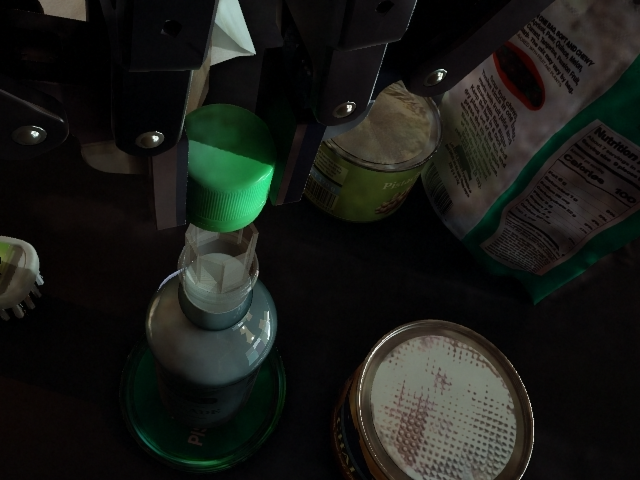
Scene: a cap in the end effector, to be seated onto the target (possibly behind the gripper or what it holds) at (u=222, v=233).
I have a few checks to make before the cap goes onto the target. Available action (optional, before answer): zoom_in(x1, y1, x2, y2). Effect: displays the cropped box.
zoom_in(130, 90, 380, 340)
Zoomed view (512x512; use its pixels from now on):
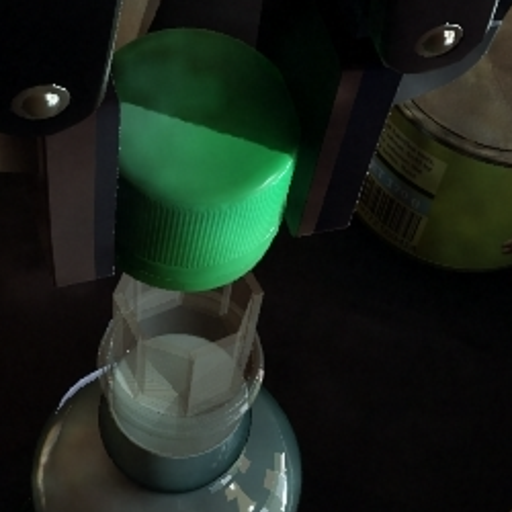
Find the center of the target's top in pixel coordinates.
(189, 294)
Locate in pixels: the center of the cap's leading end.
(183, 207)
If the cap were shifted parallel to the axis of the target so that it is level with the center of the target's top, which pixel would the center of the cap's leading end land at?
(178, 257)
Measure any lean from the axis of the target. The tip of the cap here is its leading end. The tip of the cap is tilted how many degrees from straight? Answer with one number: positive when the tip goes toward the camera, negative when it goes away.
-5°
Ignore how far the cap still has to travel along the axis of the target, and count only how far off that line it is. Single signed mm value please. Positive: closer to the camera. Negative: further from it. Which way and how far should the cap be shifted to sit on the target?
5.8
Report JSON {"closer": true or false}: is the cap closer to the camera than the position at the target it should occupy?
{"closer": false}
